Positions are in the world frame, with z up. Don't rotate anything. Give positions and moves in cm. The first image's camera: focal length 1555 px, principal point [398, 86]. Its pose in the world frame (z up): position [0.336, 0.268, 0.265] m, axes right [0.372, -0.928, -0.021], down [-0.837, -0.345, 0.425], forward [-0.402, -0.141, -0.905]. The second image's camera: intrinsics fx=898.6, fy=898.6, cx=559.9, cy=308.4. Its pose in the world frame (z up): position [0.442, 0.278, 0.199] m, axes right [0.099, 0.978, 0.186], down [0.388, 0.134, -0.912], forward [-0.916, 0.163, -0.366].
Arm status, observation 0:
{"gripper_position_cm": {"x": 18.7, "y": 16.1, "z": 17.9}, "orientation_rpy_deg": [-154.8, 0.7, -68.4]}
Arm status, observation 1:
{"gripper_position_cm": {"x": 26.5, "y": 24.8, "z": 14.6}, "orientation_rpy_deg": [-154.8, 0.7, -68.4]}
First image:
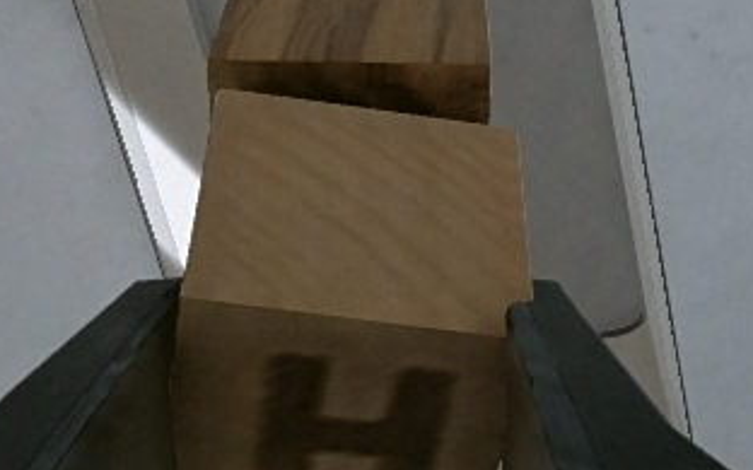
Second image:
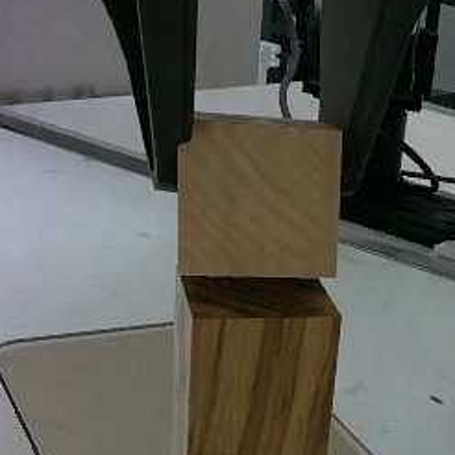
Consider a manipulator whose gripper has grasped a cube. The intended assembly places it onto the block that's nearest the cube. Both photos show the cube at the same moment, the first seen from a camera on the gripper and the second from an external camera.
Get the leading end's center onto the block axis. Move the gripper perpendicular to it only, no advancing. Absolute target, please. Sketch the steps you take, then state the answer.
Now at {"x": 26.5, "y": 24.8, "z": 14.6}
Move by {"x": 0.1, "y": 0.0, "z": 0.0}
x: 26.5 + 0.1 = 26.6
y: 24.8 + 0.0 = 24.8
z: 14.6 + 0.0 = 14.6
=> {"x": 26.6, "y": 24.8, "z": 14.6}

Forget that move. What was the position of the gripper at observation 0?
{"x": 18.7, "y": 16.1, "z": 17.9}

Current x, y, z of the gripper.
{"x": 26.5, "y": 24.8, "z": 14.6}
